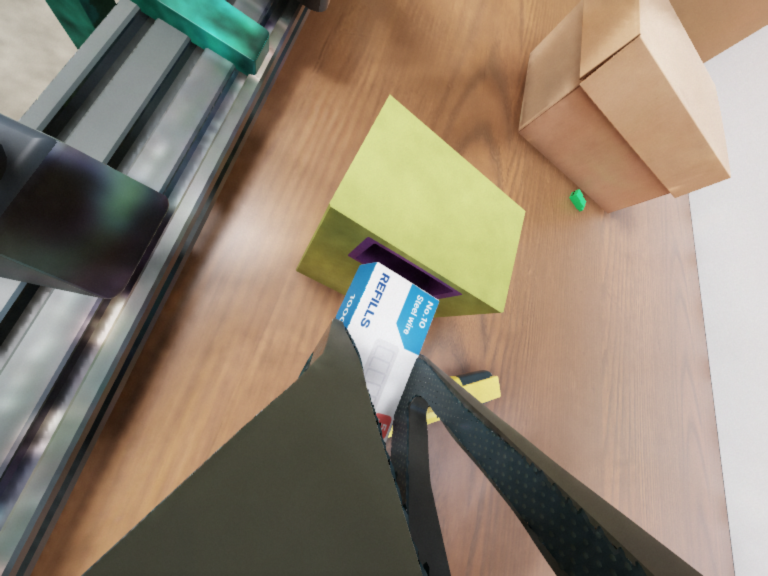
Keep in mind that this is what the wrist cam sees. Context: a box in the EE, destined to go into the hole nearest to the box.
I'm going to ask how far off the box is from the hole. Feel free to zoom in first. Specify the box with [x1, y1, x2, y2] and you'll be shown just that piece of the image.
[310, 190, 540, 420]
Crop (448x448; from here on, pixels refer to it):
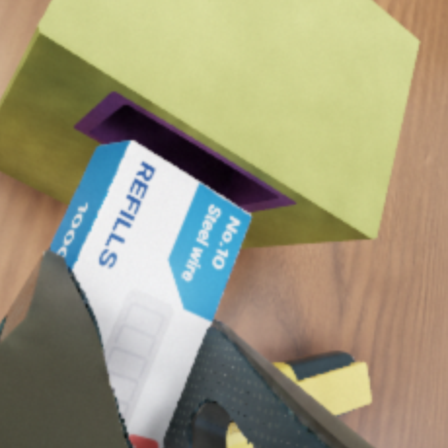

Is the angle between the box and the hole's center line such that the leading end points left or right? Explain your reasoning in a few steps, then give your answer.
Leading end at (176,180)
30 mm back along its center line: (112,330)
If it were straight, that would be at (117,333)
The difference has a component of 6.0 px left
At about 5.75 px/mm, that's 6.0 / 5.75 = 1.0 mm
Its rear end leans asin(1.0 / 30) = 2° that way, so its leading end points right
Answer: Right

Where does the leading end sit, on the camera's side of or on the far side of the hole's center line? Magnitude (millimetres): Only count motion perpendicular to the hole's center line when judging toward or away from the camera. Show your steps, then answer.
Leading end at (176,180), hole at (182,164)
Gap along the axis ≈ 3.7 mm
Pushed straight in, it lands at (182,163)
Its miss has a component of 0.7 px towards the camera
Scale that way ≈ 2.05 px/mm
Offset = 0.7 / 2.05 = 0.3 mm
Answer: 0.3 mm to the camera's side

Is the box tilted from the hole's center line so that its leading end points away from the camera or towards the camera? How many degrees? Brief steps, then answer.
If it were straight, the box would be seen about 69° from end-on
It's seen about 75° from end-on
Its rear end leans 75 - 69 = 6° away from the camera, so its leading end points towards the camera
Answer: 6° towards

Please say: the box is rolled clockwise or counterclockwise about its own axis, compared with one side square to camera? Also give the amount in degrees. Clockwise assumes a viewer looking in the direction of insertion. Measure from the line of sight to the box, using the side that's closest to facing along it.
31° clockwise

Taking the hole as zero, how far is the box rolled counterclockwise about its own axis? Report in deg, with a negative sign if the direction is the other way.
-8

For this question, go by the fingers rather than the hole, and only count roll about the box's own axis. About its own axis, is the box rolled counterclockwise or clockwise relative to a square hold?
Clockwise

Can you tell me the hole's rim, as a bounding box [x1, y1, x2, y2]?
[88, 102, 282, 209]

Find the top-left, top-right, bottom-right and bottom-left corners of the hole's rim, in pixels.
(88,132), (126,102), (282,197), (223,209)

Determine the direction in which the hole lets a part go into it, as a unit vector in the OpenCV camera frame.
[0.35, -0.88, 0.32]

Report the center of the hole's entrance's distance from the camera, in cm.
9.4 cm

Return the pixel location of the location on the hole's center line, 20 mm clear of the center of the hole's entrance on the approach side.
(145,259)
